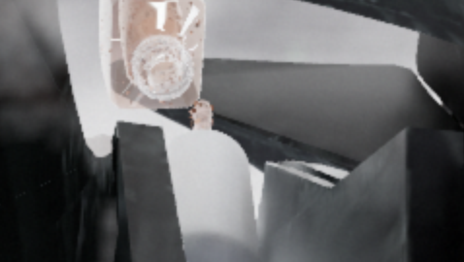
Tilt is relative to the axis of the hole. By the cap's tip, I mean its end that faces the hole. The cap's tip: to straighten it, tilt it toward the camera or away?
Toward, by 4°.

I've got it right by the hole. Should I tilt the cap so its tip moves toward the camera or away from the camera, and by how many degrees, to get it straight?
Tip toward the camera, 4°

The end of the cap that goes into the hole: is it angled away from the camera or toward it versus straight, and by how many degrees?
Away from the camera, 4°

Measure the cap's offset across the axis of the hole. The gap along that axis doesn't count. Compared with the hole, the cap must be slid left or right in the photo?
Left

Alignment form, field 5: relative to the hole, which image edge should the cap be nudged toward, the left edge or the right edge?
Left edge

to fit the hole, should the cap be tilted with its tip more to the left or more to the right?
left

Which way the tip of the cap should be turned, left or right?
It should be turned to the left.

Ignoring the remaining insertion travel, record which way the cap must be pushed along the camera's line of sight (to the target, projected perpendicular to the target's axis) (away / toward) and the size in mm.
Toward, 4 mm

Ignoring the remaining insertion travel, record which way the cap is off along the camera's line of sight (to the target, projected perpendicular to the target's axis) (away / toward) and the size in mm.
Away, 4 mm

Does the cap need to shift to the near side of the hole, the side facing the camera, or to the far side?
near
